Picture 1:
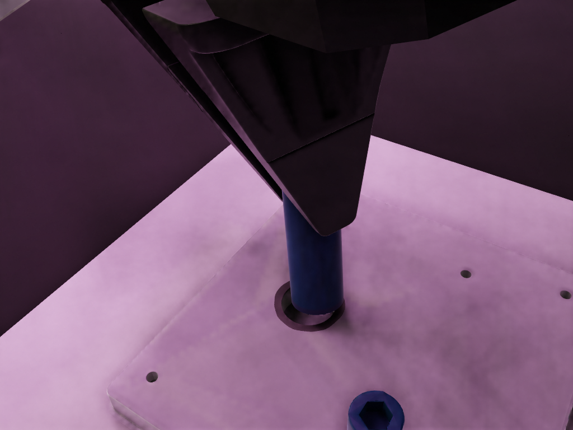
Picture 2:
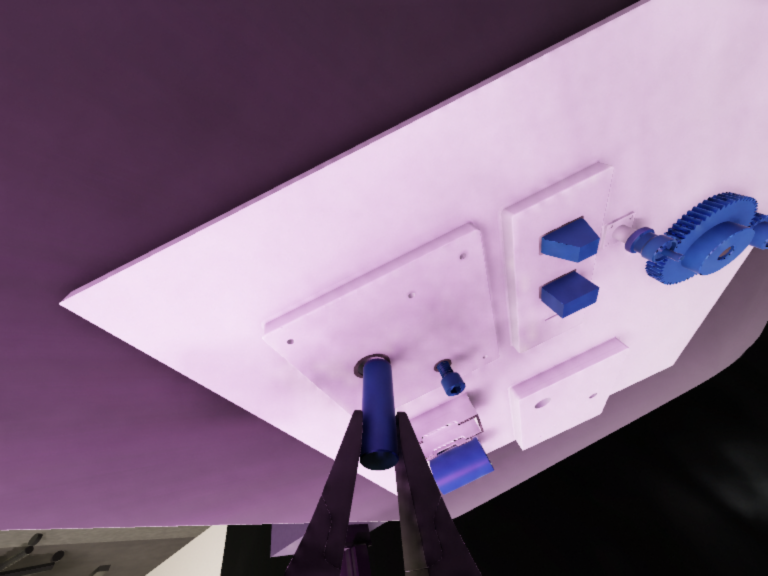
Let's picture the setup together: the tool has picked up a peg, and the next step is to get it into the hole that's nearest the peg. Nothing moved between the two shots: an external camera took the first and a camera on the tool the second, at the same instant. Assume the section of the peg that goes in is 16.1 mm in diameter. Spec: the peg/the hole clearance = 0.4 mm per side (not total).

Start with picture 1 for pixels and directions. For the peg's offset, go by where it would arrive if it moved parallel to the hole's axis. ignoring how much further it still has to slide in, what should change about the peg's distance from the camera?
make it farther
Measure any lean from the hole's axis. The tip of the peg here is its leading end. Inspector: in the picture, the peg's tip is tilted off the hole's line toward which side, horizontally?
Right
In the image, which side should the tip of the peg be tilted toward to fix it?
Left
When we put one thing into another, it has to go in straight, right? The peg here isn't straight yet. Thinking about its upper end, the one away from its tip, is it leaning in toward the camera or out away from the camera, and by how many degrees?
Out away from the camera, 14.2 degrees.
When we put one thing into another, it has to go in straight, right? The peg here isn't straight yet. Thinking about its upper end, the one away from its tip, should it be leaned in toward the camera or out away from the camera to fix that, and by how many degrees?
In toward the camera, 14.2 degrees.
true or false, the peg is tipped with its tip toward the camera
true
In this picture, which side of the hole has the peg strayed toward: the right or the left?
It has strayed toward the right.
